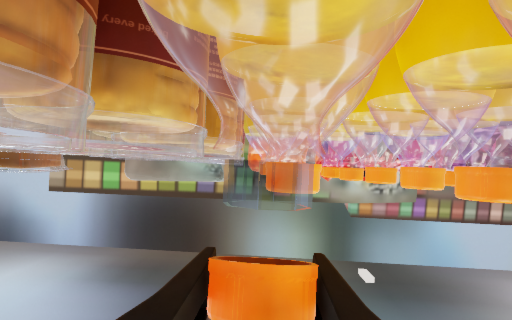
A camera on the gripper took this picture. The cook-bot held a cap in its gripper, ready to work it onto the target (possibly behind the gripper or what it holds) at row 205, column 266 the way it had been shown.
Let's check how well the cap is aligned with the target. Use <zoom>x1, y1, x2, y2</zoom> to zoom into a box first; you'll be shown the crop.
<zoom>170, 120, 370, 320</zoom>
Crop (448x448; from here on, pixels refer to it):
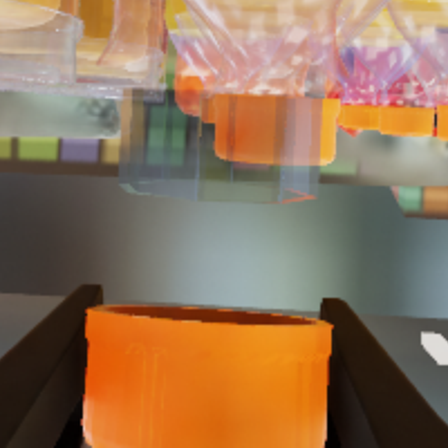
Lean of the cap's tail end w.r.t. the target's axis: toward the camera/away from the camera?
Toward
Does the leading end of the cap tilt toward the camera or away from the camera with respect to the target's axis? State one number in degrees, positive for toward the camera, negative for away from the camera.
-11
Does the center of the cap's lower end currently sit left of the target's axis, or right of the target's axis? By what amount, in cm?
0.00 cm
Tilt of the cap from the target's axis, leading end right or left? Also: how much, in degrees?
0°
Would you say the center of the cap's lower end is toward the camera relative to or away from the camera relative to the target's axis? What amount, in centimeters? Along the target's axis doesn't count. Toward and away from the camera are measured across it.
Unclear from this view: probably between 0.40 cm toward and 0.80 cm away. A closer look or another angle would help.
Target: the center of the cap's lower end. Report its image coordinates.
(209, 315)
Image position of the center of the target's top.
(215, 190)
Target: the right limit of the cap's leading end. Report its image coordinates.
(332, 322)
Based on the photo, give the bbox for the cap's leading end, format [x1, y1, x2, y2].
[86, 305, 333, 326]
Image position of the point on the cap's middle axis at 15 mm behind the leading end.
(202, 439)
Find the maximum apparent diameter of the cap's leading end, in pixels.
247 px
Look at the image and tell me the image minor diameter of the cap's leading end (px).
15 px
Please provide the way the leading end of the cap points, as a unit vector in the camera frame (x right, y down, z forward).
[0.06, -0.98, 0.21]
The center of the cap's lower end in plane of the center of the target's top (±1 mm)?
No
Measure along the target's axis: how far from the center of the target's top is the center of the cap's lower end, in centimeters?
1.60 cm
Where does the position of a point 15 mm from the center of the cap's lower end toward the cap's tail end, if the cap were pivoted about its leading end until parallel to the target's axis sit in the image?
(203, 432)
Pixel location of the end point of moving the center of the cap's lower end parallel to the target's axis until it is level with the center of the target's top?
(215, 190)
